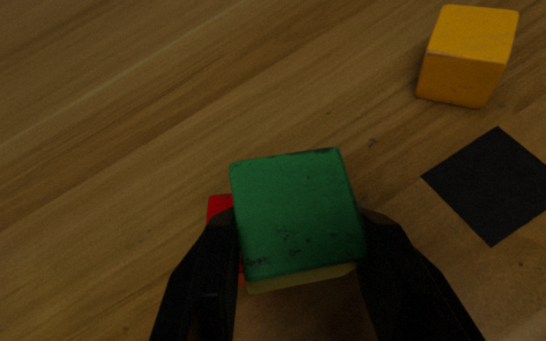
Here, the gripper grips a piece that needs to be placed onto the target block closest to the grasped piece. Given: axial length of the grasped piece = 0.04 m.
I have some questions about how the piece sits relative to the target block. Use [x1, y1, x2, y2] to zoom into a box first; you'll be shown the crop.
[150, 41, 450, 341]
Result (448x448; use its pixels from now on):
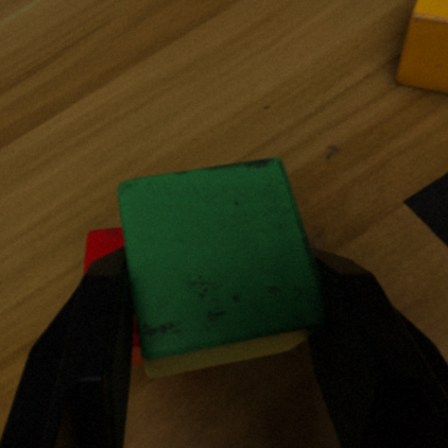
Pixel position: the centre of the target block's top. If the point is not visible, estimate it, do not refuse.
(139, 281)
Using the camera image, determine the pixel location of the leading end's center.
(204, 293)
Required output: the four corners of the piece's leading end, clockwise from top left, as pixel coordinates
(126, 240), (254, 219), (290, 351), (147, 380)
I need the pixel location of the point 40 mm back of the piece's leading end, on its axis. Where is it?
(219, 246)
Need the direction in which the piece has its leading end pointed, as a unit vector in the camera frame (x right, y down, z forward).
[-0.04, 0.44, 0.90]
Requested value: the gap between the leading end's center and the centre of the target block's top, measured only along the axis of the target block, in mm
7.7 mm
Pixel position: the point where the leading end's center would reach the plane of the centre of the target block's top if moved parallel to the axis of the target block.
(209, 300)
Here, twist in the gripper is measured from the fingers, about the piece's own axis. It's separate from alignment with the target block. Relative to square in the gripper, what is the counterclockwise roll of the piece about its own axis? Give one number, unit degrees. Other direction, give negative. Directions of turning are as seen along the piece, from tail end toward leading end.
10
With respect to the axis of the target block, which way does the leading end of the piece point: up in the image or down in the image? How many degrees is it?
up, 1°
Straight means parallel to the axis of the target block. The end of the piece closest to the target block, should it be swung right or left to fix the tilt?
It should be swung right.
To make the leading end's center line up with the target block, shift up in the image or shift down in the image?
up
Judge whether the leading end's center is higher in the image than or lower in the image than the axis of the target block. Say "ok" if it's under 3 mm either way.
lower
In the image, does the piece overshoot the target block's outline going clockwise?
No.
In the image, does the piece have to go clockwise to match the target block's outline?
Yes.
